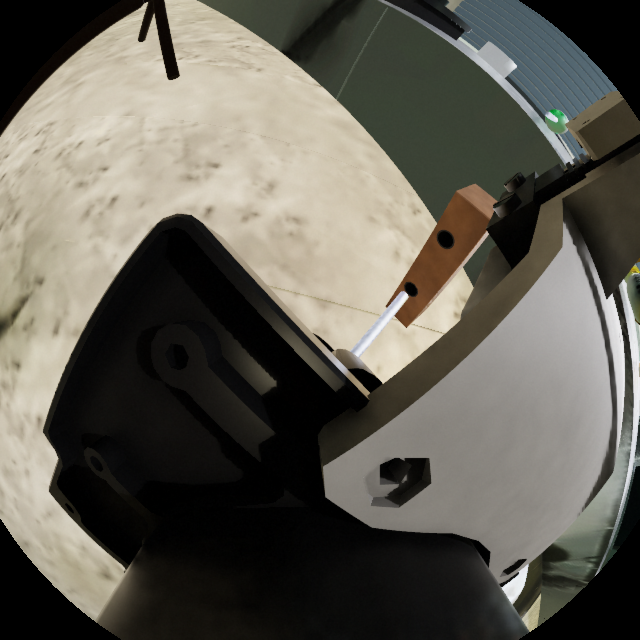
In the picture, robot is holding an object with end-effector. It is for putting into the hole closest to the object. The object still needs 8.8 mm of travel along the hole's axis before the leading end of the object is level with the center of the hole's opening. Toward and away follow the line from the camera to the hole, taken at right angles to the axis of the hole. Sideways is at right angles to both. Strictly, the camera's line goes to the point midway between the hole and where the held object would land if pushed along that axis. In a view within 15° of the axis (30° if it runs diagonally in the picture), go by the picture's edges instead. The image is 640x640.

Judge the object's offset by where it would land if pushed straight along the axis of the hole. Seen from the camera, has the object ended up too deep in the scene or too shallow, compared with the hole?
Too shallow
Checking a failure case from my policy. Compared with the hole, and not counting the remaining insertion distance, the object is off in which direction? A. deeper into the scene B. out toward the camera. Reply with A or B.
B
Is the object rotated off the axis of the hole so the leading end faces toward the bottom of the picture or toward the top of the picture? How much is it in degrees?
Up, 9.5°
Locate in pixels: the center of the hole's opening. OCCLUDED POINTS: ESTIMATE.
(411, 289)
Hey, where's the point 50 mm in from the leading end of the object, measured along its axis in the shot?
(356, 352)
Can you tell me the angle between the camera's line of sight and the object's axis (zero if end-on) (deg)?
51.1°
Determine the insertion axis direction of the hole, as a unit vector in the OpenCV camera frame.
[0.76, -0.51, 0.41]
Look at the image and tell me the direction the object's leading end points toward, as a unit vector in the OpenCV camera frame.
[0.66, -0.65, 0.38]
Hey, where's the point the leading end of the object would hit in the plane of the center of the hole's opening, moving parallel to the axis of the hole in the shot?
(412, 288)
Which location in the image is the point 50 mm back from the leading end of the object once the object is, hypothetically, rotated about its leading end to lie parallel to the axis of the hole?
(347, 339)
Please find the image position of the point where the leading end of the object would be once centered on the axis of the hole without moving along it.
(403, 295)
